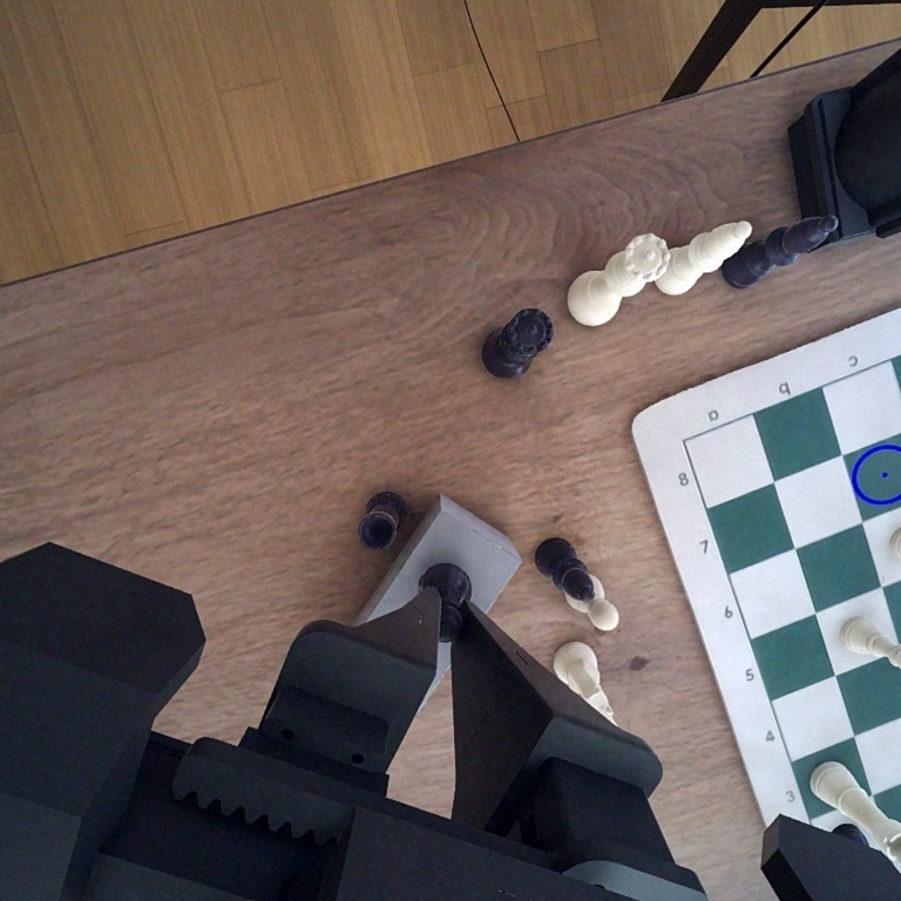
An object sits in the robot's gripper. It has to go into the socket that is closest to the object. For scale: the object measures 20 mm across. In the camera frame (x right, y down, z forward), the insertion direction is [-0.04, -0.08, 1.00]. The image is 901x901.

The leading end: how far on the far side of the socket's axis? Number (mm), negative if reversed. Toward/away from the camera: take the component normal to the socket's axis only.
-5

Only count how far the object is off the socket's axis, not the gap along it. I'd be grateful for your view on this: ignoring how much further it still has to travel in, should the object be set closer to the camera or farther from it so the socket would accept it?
farther

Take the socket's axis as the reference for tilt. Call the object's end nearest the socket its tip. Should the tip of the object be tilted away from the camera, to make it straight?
Yes

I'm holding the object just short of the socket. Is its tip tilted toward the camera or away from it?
Toward the camera.

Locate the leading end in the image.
(444, 583)

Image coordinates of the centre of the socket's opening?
(444, 590)

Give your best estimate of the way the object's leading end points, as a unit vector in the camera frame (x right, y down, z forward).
[-0.02, -0.24, 0.97]

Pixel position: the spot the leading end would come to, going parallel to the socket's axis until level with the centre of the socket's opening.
(444, 580)
